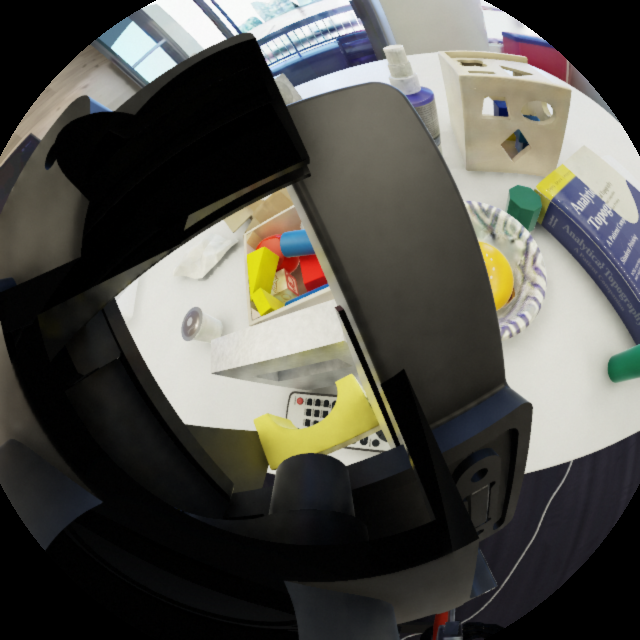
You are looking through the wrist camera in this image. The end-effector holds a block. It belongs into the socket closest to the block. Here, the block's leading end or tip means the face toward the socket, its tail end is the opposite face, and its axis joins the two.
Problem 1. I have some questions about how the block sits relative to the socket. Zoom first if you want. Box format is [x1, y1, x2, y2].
[170, 260, 440, 530]
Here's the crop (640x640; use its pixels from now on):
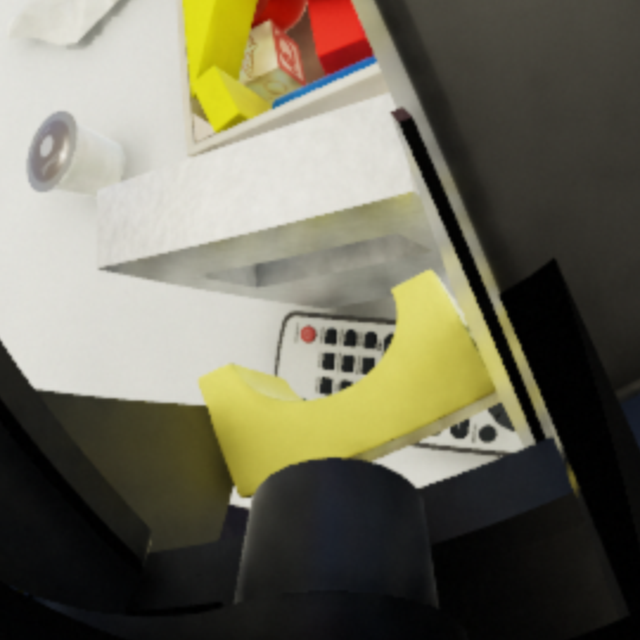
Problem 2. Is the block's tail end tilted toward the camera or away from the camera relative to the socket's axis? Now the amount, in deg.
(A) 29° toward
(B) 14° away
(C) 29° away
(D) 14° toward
D
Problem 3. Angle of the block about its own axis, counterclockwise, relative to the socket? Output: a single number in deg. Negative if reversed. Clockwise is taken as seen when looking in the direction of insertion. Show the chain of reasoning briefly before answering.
Across its leading end, its midline runs from (227, 384) to (443, 282)
Matched to the socket, that would run from (237, 386) to (438, 278)
So it's rolled about 8° clockwise
So: -8
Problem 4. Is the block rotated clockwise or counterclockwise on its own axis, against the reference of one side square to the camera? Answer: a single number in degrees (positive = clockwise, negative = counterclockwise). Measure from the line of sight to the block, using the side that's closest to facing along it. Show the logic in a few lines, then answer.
Across its leading end, its midline runs from (227, 384) to (443, 282)
Square to the camera, that would run from (214, 379) to (444, 292)
So it's rolled about 15° counterclockwise
So: -15
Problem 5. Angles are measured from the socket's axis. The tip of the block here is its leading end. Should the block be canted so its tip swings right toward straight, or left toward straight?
Right
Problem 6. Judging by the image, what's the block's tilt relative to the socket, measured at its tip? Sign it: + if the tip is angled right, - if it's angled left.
-14°
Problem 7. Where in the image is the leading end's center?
(330, 338)
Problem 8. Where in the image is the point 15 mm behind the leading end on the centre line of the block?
(353, 395)
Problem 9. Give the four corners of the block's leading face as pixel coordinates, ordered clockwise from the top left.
(194, 377), (429, 264), (453, 296), (255, 391)
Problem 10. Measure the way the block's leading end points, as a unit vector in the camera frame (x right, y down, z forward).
[-0.36, -0.75, 0.56]
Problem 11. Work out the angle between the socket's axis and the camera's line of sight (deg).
78°
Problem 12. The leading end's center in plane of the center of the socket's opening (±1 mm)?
no
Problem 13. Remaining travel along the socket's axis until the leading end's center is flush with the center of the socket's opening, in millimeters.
23.1 mm
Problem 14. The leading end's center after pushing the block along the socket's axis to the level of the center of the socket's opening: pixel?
(319, 244)
